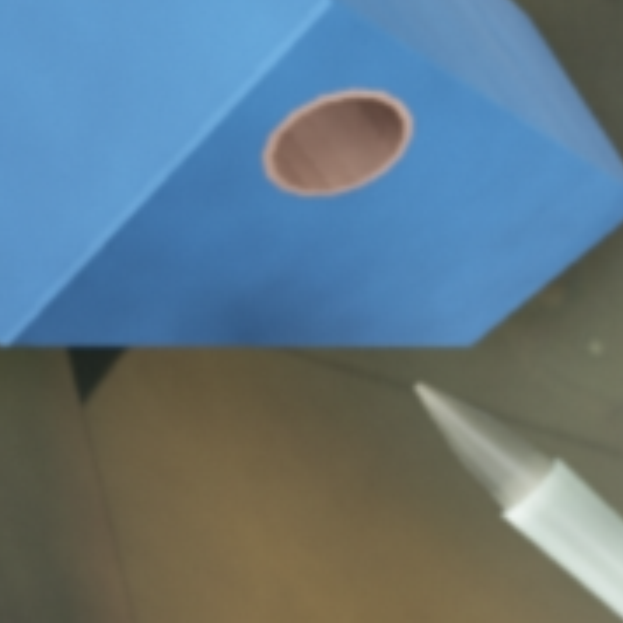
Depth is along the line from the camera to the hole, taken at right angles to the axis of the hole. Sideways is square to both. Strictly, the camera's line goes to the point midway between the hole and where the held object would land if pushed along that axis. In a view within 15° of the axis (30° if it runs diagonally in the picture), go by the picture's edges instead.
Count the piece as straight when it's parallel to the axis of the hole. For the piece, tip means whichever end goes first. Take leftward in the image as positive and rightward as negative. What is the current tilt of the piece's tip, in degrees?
11°

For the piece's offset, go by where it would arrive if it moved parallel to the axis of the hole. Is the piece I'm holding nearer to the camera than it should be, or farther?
It's nearer than it should be.

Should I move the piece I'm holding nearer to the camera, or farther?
I should move it farther.

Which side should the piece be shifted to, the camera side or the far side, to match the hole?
The far side, 2 mm.

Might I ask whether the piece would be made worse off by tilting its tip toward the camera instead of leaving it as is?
Yes

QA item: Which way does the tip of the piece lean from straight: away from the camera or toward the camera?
The tip leans 14° toward the camera.

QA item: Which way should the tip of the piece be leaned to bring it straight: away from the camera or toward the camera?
The tip should be leaned 14° away from the camera.

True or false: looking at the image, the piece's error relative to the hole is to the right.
False

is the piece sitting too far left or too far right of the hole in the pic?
too far left

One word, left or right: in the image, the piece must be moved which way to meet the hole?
right
